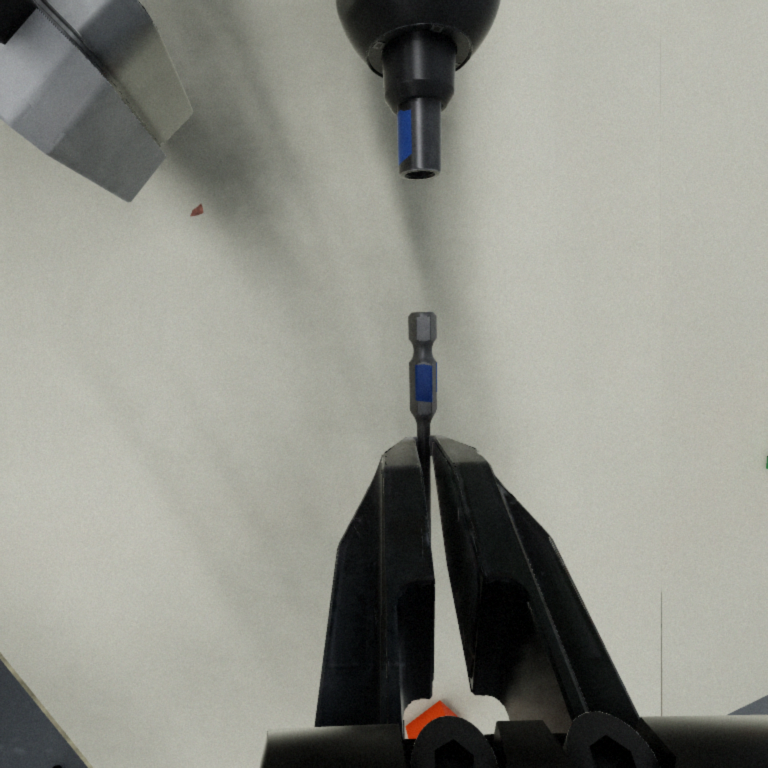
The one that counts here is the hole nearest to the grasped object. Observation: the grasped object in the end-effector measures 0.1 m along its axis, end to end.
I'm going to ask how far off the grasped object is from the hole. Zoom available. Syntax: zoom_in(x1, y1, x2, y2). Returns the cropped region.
zoom_in(260, 90, 610, 440)
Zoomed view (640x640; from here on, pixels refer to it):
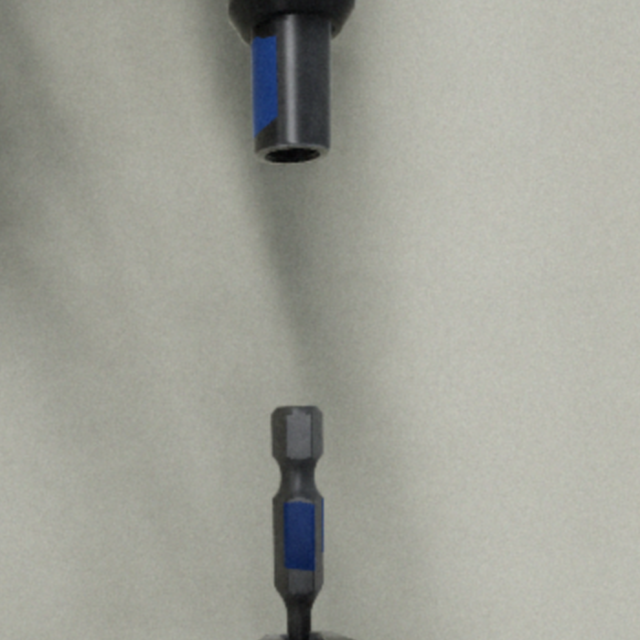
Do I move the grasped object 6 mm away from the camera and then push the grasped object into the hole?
Not yet. Swing the grasped object's rear end 3° away from the camera, pivoting on its leading end. Then make that move, and slide it straight in.
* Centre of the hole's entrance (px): x=292, y=156
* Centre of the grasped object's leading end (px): x=296, y=405
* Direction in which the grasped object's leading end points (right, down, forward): [-0.03, -0.98, -0.20]
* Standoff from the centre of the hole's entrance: 32 mm
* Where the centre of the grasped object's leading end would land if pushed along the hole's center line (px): x=294, y=143
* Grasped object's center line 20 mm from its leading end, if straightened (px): x=297, y=546
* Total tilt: 3°
